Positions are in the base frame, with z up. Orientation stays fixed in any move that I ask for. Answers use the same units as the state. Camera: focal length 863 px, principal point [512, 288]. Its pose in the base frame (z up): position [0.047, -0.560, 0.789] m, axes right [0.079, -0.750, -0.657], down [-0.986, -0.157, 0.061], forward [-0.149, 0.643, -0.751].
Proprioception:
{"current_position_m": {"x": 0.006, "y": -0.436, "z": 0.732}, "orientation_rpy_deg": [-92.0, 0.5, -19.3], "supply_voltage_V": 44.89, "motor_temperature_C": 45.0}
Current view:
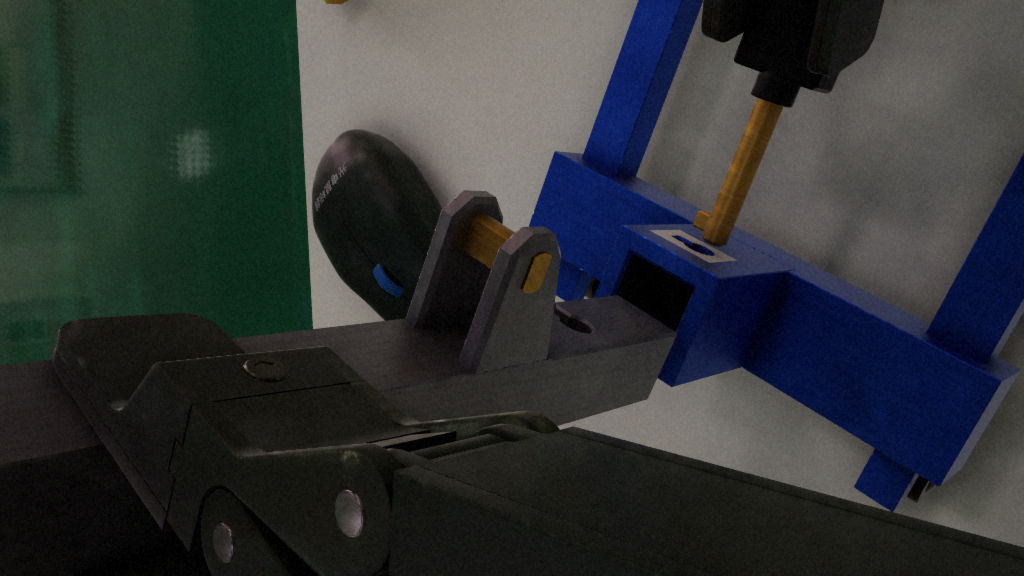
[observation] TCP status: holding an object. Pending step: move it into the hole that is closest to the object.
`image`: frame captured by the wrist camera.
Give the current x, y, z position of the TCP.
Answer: {"x": 0.006, "y": -0.436, "z": 0.732}

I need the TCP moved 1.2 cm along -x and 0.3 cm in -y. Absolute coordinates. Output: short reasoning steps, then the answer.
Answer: Now at {"x": 0.006, "y": -0.436, "z": 0.732}
Move by {"x": -0.012, "y": -0.003, "z": 0.000}
x: 0.006 - 0.012 = -0.006
y: -0.436 - 0.003 = -0.439
z: 0.732 + 0.000 = 0.732
Final answer: {"x": -0.006, "y": -0.439, "z": 0.732}

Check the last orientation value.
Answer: [-92.0, 0.5, -19.3]
